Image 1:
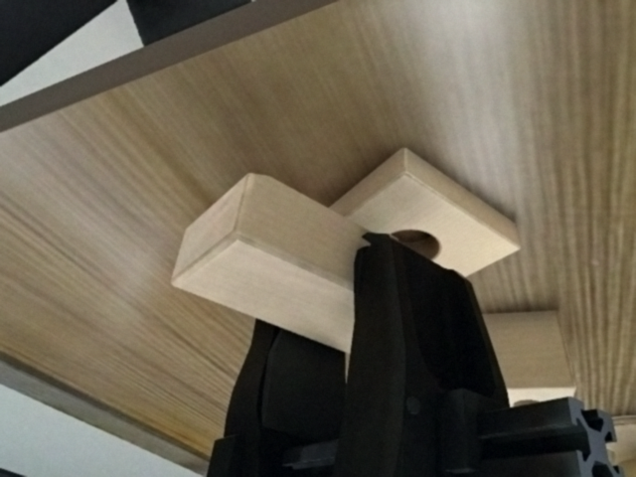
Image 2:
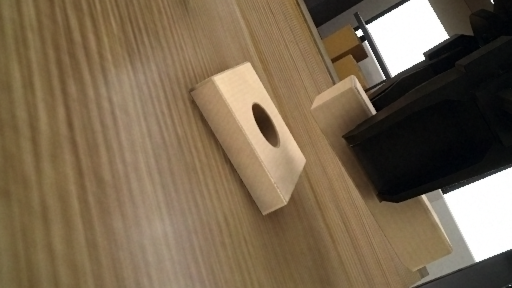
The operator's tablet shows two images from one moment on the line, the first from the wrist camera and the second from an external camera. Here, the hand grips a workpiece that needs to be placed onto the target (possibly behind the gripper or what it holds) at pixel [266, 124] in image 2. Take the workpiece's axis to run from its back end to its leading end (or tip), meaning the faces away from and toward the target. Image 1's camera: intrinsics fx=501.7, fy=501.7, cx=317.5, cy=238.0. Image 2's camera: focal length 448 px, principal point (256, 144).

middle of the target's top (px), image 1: (409, 249)
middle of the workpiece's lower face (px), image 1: (327, 252)
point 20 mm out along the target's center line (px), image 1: (411, 308)
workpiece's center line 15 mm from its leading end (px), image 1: (321, 309)
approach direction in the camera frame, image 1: [0.09, -0.78, 0.61]
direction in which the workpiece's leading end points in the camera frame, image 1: [0.10, -0.84, 0.54]
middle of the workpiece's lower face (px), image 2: (357, 181)
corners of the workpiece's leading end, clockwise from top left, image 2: (312, 98), (398, 236), (409, 276), (306, 112)
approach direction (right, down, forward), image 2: [-0.83, 0.44, 0.35]
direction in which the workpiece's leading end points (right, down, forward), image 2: [-0.82, 0.50, 0.28]
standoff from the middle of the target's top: 19 mm
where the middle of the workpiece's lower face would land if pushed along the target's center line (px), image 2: (308, 203)
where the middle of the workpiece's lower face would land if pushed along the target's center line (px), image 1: (333, 193)

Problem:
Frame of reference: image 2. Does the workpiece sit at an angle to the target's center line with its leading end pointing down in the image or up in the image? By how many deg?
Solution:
down, 3.5 deg

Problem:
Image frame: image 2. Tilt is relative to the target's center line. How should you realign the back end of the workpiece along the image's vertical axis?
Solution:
Tilt it down

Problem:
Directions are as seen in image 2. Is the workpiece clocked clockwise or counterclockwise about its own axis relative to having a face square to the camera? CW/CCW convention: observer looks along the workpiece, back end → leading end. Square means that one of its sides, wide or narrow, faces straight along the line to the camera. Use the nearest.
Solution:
counterclockwise

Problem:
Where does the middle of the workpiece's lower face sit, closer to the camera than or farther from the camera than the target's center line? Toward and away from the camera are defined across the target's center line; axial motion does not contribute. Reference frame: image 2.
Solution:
farther

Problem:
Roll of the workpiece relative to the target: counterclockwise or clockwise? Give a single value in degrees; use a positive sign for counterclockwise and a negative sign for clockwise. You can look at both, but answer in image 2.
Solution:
-0.7

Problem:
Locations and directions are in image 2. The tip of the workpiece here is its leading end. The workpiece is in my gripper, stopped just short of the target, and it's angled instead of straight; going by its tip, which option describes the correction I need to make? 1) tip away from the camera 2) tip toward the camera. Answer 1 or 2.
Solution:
1

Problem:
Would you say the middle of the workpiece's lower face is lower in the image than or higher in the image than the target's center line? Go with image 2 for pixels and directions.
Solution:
lower

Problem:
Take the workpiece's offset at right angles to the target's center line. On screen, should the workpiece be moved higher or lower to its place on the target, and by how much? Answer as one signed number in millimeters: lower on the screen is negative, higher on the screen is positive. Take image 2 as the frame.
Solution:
+31 mm
